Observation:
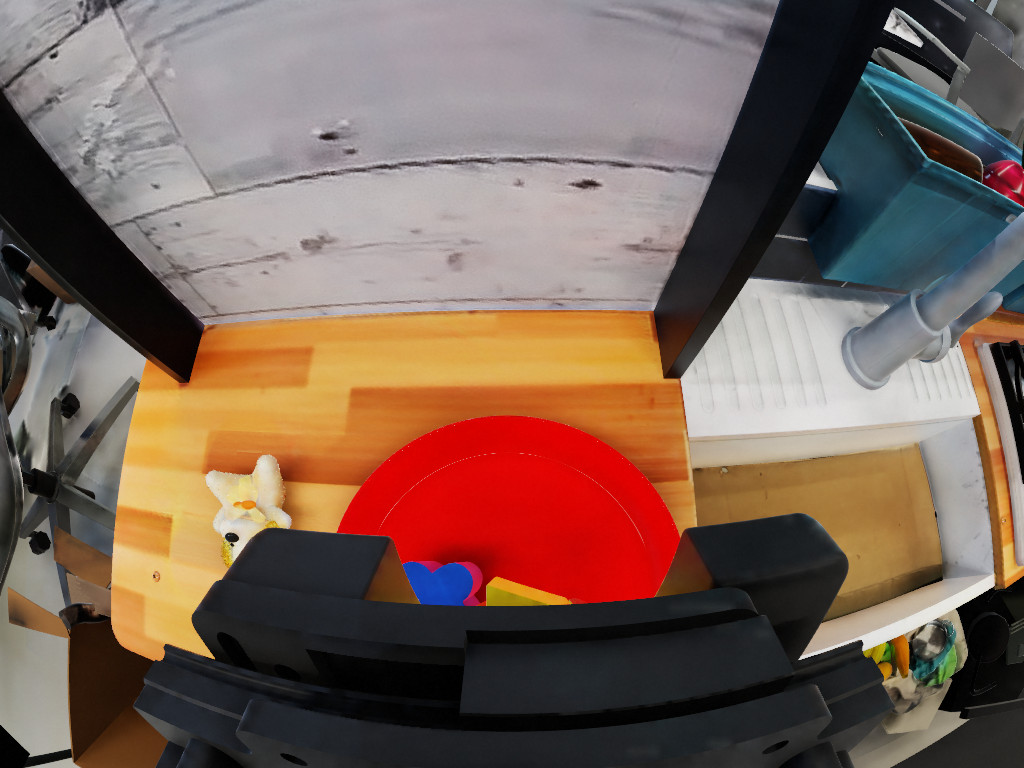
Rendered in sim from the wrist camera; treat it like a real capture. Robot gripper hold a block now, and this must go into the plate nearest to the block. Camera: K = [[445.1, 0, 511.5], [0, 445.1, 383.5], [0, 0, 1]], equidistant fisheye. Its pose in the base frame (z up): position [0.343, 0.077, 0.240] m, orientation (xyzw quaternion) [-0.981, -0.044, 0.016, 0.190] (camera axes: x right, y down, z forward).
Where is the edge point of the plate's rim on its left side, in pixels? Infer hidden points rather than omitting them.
(329, 583)
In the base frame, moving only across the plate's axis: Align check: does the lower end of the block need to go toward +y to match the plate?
yes
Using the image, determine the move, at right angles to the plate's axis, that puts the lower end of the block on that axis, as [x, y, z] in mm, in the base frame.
[-12.2, 11.2, 0.0]
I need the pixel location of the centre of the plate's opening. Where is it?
(505, 595)
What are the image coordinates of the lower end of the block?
(531, 635)
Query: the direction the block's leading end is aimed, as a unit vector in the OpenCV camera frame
[0.03, 0.36, 0.93]
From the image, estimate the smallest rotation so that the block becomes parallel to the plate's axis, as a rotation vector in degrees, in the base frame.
[-1, 1, 0]
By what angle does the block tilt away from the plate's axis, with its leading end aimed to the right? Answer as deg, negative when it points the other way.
1
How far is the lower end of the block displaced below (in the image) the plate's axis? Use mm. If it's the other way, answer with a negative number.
12
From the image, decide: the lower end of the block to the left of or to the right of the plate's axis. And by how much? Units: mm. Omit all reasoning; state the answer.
11 mm right
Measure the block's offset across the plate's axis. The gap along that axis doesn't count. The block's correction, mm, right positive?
-11 mm
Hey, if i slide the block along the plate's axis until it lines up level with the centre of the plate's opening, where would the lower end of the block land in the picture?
(529, 619)
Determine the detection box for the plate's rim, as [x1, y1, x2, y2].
[330, 418, 685, 760]
